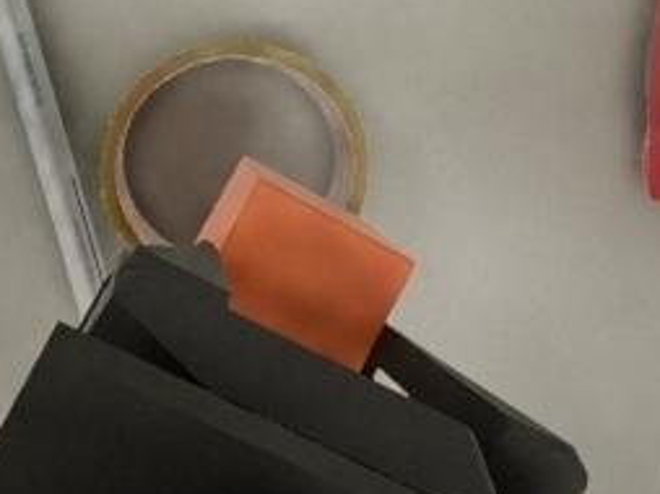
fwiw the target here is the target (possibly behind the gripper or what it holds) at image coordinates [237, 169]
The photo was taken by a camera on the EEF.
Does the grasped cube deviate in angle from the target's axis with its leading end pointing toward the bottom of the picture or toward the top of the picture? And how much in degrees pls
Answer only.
0°

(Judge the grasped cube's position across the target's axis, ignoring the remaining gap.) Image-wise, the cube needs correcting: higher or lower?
Higher
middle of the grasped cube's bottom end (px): [269, 256]

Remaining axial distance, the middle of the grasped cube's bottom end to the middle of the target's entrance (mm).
Hard to tell from nearly end-on: roughly 2 to 26 mm. A look from the side would settle it.
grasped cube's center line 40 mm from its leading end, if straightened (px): [285, 296]
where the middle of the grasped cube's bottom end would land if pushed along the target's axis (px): [268, 252]
